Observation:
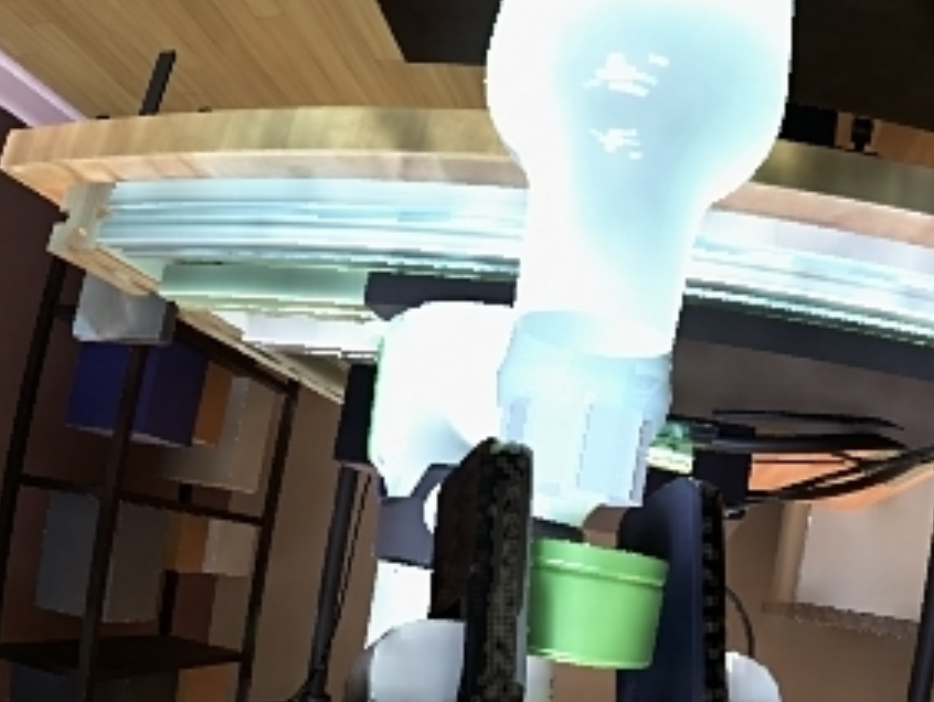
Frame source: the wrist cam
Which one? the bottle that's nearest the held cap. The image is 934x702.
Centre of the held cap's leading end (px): x=576, y=547
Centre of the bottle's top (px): x=565, y=493
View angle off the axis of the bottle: 85 degrees
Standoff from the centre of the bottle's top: 7.4 mm

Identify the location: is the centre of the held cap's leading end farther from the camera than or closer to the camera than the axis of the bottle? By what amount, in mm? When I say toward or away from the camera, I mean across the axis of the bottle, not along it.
Hard to tell from this view: probably between 2.0 mm closer and 20.0 mm farther. I'd look again from closer, or from another side.

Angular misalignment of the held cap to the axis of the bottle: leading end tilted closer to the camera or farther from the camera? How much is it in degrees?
Farther, 1 degree

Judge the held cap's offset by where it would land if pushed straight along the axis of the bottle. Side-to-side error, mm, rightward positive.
2.9 mm

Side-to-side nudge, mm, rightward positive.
-2.9 mm
